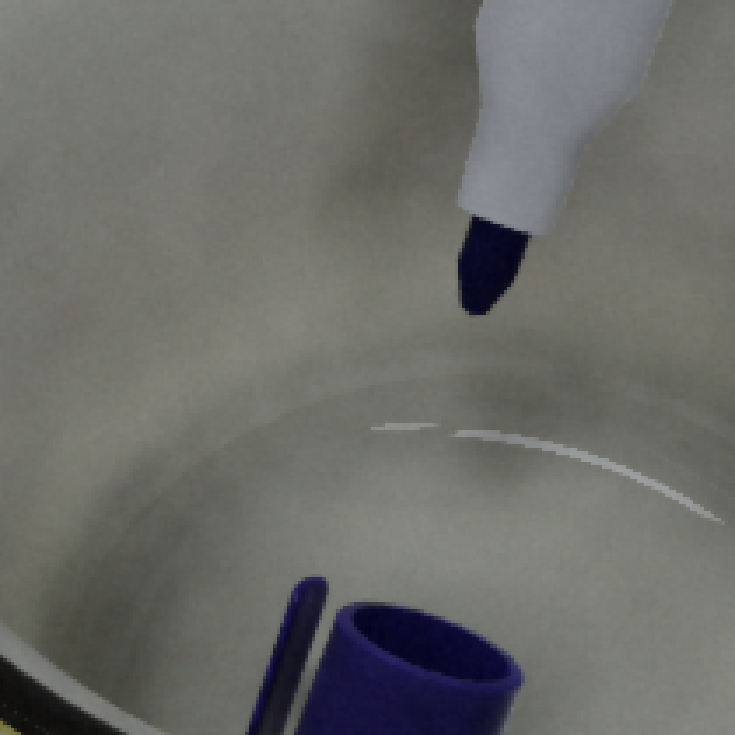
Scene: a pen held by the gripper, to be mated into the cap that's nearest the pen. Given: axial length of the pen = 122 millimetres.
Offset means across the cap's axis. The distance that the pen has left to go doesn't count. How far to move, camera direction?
6.4 mm away from the camera.
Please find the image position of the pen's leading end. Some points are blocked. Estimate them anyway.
[471, 315]
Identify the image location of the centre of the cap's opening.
[431, 643]
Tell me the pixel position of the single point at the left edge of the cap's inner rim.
[351, 614]
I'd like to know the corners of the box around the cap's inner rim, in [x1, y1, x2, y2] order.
[352, 606, 509, 681]
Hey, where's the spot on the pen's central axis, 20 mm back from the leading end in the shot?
[561, 49]
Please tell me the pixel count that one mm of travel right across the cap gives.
12.7
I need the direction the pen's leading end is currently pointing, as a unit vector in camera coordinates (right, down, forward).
[-0.32, 0.91, 0.28]
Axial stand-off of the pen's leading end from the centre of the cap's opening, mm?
26.5 mm
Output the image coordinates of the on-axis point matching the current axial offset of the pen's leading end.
[547, 328]
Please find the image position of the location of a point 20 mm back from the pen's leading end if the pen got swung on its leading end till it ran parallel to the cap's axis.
[566, 50]
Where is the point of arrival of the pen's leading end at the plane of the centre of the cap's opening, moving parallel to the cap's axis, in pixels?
[354, 642]
